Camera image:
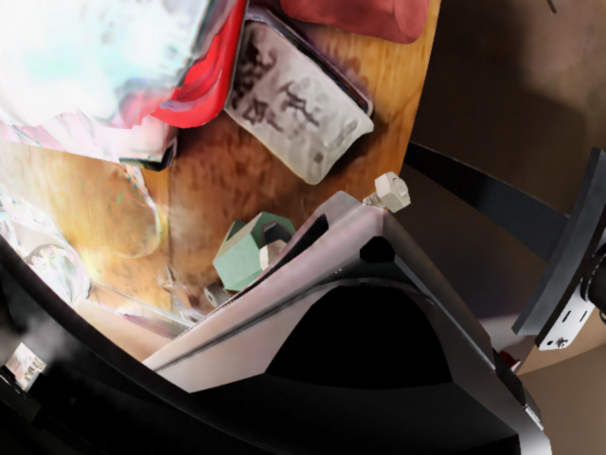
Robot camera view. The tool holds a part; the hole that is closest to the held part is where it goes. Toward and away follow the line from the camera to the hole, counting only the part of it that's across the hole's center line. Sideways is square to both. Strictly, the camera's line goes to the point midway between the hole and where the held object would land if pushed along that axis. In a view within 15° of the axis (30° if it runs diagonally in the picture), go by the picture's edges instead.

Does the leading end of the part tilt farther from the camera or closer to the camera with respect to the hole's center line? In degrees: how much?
0°
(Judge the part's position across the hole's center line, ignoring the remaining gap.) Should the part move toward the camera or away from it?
away
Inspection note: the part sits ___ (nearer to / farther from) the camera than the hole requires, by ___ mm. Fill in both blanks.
Nearer to, 11.6 mm
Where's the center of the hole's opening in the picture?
[279, 240]
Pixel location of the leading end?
[274, 262]
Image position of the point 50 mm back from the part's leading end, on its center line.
[364, 208]
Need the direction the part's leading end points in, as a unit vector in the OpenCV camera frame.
[-0.64, 0.42, 0.64]
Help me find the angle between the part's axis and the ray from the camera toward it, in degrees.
42°
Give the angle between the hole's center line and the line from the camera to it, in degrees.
45°
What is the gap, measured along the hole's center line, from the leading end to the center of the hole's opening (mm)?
2.0 mm
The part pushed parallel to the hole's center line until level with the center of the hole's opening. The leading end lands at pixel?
[271, 263]
